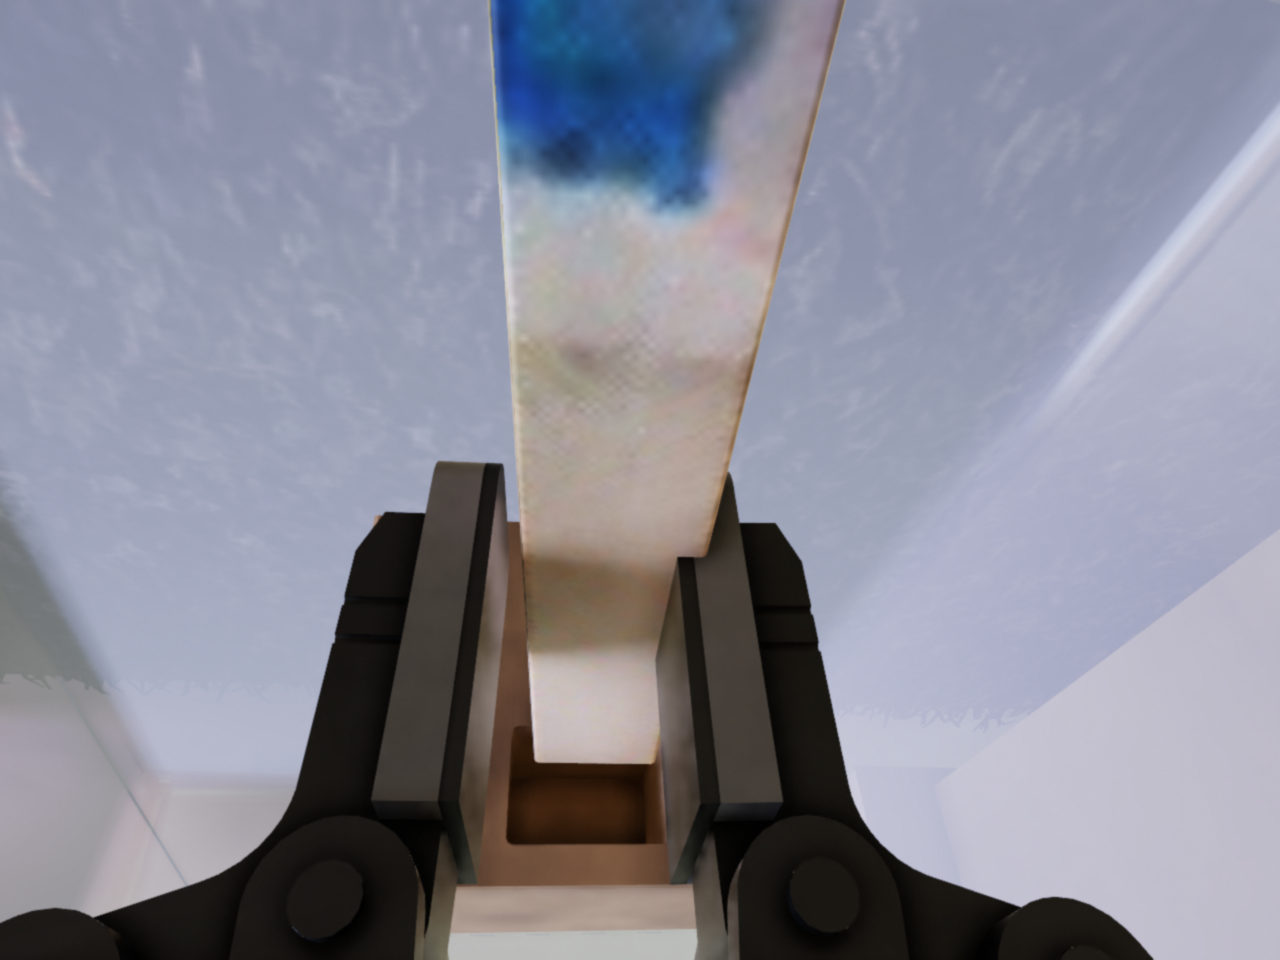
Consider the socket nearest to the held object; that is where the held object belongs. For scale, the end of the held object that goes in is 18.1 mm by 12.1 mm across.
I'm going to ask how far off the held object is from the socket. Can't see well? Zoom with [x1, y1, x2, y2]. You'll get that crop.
[370, 420, 870, 920]
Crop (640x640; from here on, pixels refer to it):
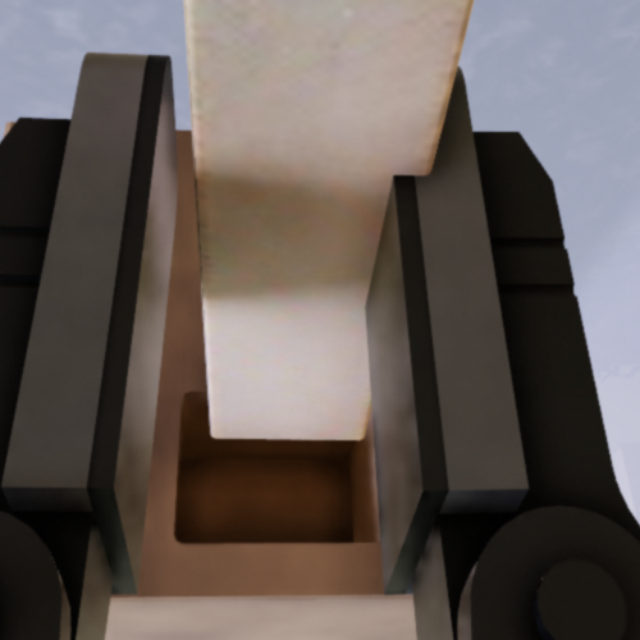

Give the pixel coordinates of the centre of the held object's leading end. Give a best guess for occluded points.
[288, 391]

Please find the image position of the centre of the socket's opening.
[279, 464]

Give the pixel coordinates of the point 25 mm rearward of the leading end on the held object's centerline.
[298, 294]

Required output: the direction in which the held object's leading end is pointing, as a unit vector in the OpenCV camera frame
[-0.08, 0.62, 0.78]

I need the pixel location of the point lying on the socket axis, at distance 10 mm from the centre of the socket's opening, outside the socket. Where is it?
[288, 430]

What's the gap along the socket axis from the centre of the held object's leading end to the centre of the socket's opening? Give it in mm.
2.0 mm

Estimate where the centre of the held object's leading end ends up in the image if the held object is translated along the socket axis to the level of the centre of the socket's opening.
[287, 398]

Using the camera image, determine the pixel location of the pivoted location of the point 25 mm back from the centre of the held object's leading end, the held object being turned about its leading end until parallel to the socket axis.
[312, 289]

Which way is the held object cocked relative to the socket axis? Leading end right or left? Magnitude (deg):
3° right

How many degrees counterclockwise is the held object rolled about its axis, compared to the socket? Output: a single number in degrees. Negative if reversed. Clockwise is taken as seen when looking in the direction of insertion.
-2

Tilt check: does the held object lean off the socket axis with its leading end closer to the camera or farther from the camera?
farther

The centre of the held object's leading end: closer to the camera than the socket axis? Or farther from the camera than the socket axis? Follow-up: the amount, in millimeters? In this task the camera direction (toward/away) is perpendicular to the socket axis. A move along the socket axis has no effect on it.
8.0 mm farther

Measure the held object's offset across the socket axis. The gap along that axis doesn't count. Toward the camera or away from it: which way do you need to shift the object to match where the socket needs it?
Toward
